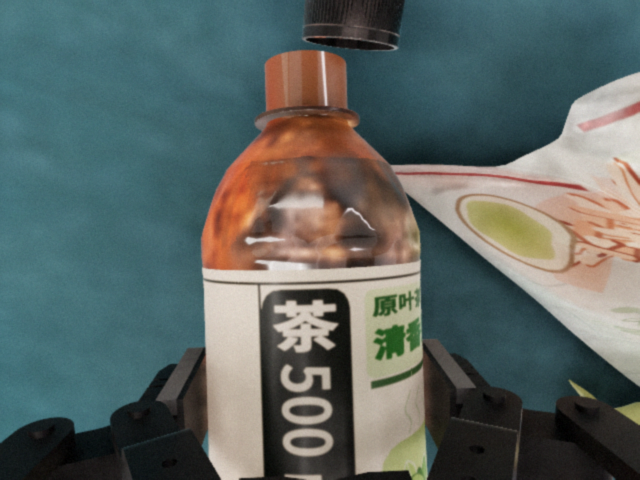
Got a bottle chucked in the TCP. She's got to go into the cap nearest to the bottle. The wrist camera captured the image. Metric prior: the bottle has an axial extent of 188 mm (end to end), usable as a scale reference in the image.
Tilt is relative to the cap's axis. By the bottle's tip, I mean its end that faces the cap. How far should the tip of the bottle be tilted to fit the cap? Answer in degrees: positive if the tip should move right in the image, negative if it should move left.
+7°

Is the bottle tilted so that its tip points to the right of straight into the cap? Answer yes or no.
no

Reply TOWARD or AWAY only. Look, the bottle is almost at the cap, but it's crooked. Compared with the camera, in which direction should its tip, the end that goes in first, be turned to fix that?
TOWARD

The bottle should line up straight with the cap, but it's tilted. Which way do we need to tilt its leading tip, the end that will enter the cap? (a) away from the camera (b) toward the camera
b

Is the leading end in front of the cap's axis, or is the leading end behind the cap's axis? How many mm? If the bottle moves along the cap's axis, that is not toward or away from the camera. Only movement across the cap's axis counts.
Unclear from this view: somewhere between 11.0 mm in front and 1.0 mm behind. I'd look again from closer, or from another side.
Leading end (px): (305, 66)
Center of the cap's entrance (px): (349, 44)
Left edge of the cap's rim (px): (305, 39)
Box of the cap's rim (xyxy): [306, 37, 394, 50]
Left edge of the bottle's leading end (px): (264, 67)
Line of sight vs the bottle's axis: 70°
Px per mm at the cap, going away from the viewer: 0.4
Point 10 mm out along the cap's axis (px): (346, 78)
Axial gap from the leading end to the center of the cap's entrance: 7.8 mm
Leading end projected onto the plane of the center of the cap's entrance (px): (307, 38)
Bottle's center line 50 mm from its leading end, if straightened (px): (292, 222)
